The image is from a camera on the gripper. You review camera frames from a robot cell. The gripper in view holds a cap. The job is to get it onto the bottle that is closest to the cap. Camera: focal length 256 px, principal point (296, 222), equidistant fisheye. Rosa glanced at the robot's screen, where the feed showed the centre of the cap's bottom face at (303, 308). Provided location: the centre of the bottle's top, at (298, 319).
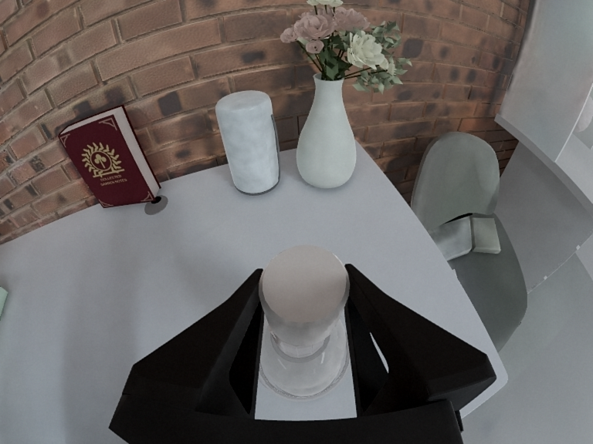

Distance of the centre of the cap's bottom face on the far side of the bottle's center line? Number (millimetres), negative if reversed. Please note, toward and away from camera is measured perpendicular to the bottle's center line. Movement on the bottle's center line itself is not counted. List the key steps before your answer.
Lower end at (303, 308), bottle at (298, 319)
Gap along the axis ≈ 11.5 mm
Pushed straight on, it lands at (304, 315)
Its miss has a component of 3.0 px further from the camera
Scale that way ≈ 1.79 px/mm
Offset = 3.0 / 1.79 = 1.7 mm
Answer: +1.7

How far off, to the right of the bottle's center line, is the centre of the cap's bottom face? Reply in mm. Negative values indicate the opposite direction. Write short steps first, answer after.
Lower end at (303, 308), bottle at (298, 319)
Gap along the axis ≈ 11.5 mm
Pushed straight on, it lands at (304, 315)
Its miss has a component of 5.7 px to the right
Scale that way ≈ 1.93 px/mm
Offset = 5.7 / 1.93 = 3.0 mm
Answer: +3.0

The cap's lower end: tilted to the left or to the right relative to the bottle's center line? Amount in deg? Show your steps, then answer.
Lower end at (303, 308)
20 mm back along its center line: (304, 291)
If it were straight, that would be at (302, 291)
The difference has a component of 1.1 px to the right
At about 2.44 px/mm, that's 1.1 / 2.44 = 0.5 mm
Its upper end leans asin(0.5 / 20) = 1° that way, so its lower end points to the left
Answer: 1 degree left
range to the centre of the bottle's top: 13.5 cm
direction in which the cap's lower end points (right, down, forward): [0.02, 0.64, 0.77]
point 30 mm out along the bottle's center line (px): (296, 297)
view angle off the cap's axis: 20 degrees
